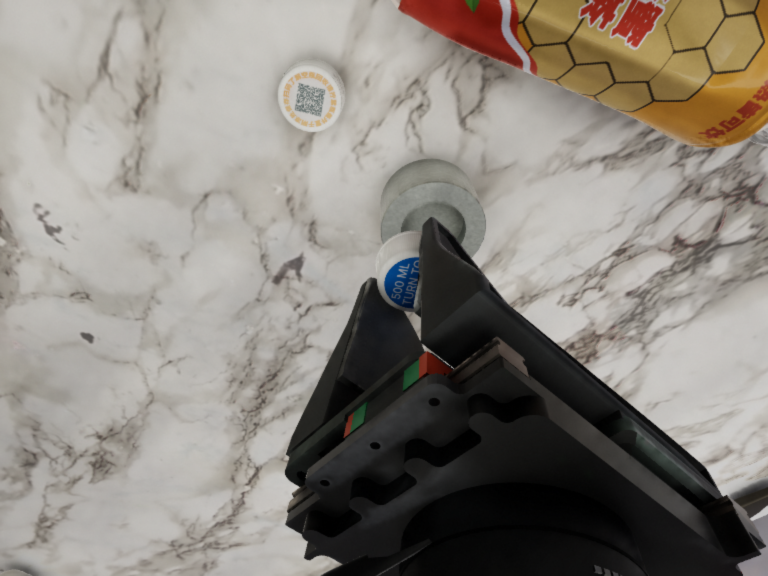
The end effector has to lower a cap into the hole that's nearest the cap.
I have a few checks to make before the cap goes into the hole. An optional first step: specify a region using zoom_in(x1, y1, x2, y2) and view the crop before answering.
zoom_in(270, 120, 480, 330)
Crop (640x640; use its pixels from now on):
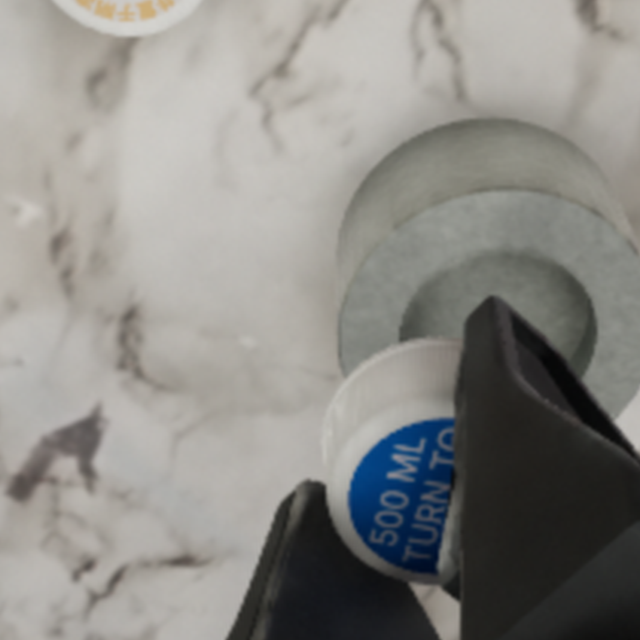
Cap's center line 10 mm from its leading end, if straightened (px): (440, 476)
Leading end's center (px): (436, 436)

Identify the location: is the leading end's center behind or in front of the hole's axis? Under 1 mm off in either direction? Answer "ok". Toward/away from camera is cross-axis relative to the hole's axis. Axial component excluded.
In front

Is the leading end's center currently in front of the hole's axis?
Yes
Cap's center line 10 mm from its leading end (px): (440, 477)
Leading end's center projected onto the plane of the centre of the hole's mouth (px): (420, 301)
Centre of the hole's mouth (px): (497, 339)
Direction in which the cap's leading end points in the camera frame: [-0.01, -0.58, 0.81]
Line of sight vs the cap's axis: 33°
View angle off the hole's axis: 29°

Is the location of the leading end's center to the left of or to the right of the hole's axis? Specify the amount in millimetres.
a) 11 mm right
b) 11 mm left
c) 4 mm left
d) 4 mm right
b

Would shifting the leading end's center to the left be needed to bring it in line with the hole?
No
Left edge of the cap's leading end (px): (324, 455)
